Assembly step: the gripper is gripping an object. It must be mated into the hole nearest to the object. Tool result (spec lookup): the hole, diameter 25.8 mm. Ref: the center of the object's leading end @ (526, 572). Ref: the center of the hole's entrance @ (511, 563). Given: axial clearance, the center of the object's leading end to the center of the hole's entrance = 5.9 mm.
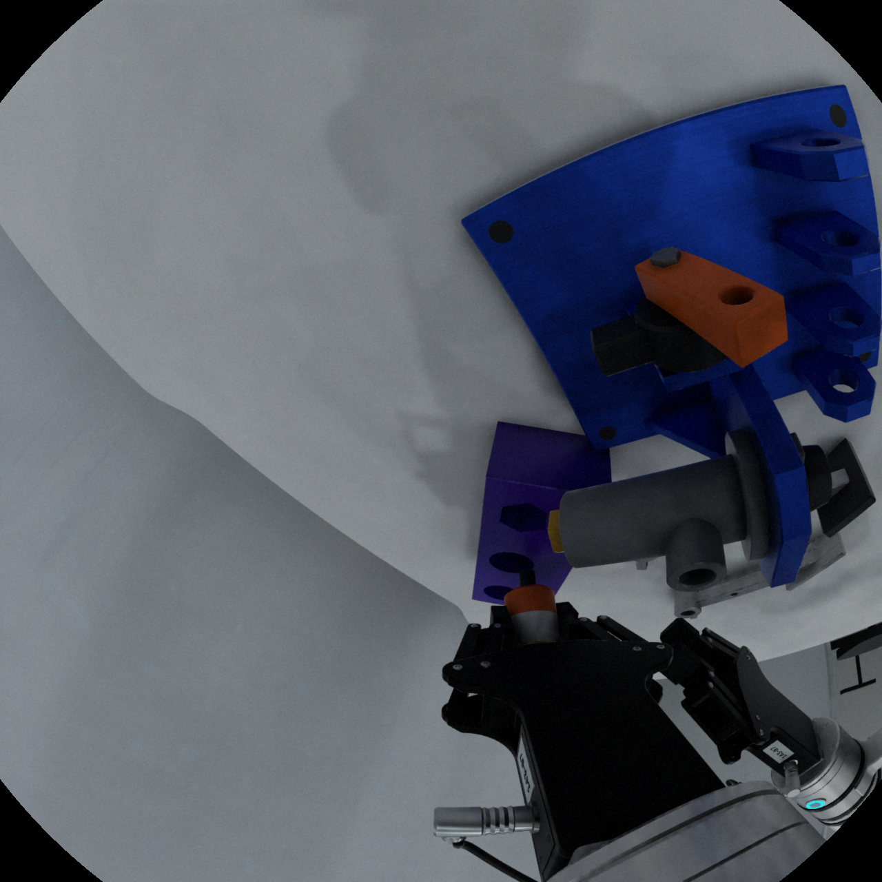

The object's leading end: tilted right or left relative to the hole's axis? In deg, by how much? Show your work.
Leading end at (526, 572)
30 mm back along its center line: (531, 622)
If it were straight, that would be at (518, 622)
The difference has a component of 13.1 px right
At about 1.92 px/mm, that's 13.1 / 1.92 = 6.8 mm
Its tail end leans asin(6.8 / 30) = 13° that way, so its leading end points left
=> 13° left
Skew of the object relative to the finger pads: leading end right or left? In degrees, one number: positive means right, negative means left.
0
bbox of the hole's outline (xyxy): [489, 552, 533, 573]
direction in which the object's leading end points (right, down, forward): [0.02, -0.70, 0.71]
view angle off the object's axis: 65°
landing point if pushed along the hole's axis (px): (528, 562)
